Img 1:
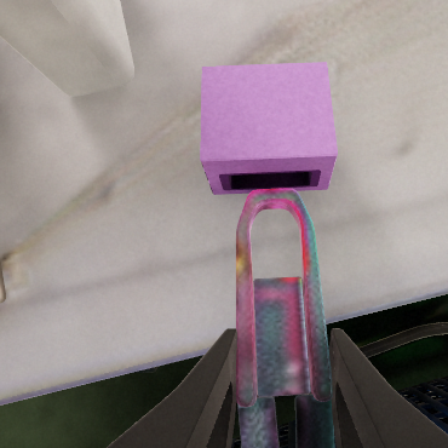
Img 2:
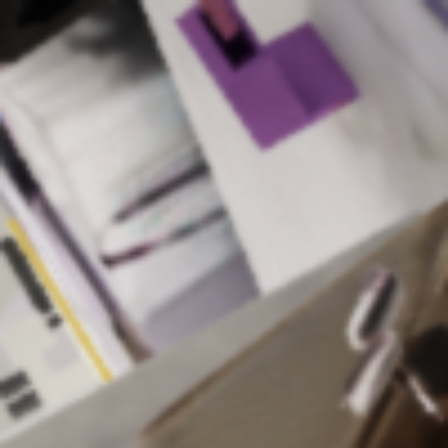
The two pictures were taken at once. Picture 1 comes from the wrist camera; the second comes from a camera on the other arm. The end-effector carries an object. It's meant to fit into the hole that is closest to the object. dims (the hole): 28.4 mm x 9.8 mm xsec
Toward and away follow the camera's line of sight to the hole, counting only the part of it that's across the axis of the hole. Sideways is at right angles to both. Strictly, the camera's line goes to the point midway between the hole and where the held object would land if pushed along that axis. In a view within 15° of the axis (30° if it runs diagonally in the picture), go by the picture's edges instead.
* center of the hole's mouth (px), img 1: (270, 180)
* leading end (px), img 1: (273, 192)
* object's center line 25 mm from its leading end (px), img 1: (277, 261)
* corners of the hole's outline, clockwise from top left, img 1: (227, 175), (312, 171), (309, 185), (231, 189)
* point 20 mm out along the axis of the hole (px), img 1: (273, 234)
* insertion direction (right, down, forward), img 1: [-0.05, -0.95, 0.32]
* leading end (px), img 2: (225, 22)
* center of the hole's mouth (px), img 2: (227, 33)
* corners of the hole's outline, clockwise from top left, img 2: (200, 17), (221, 1), (253, 50), (233, 65)
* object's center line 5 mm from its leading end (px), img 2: (219, 14)
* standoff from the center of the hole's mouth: 4 mm
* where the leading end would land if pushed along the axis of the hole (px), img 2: (229, 29)
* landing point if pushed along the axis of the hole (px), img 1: (272, 182)
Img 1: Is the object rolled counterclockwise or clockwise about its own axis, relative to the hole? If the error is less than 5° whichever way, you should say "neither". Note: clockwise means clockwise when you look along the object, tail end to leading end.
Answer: neither
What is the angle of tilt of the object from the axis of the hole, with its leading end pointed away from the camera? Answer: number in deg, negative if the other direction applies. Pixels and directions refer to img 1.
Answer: +0.4
